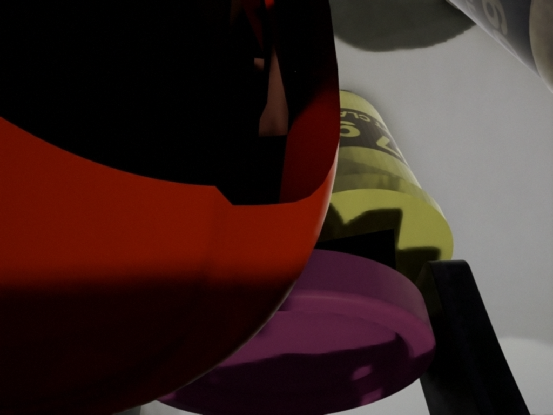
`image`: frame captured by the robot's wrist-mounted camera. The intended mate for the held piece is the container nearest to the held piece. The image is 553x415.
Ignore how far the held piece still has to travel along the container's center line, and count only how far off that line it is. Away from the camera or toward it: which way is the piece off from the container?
toward
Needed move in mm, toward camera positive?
-12.7 mm
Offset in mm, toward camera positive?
12.7 mm
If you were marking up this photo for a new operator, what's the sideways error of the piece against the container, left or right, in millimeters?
Left, 16.4 mm
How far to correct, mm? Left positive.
-16.4 mm
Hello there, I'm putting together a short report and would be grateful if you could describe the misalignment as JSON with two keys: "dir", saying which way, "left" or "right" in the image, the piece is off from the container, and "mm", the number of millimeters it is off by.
{"dir": "left", "mm": 16.4}
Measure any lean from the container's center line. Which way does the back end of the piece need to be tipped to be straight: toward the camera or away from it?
The back end needs to be tipped toward the camera.
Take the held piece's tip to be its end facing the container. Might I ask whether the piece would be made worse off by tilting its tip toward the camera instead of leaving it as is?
Yes
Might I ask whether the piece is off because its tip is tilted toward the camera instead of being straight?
Yes
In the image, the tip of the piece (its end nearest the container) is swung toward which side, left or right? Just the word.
right
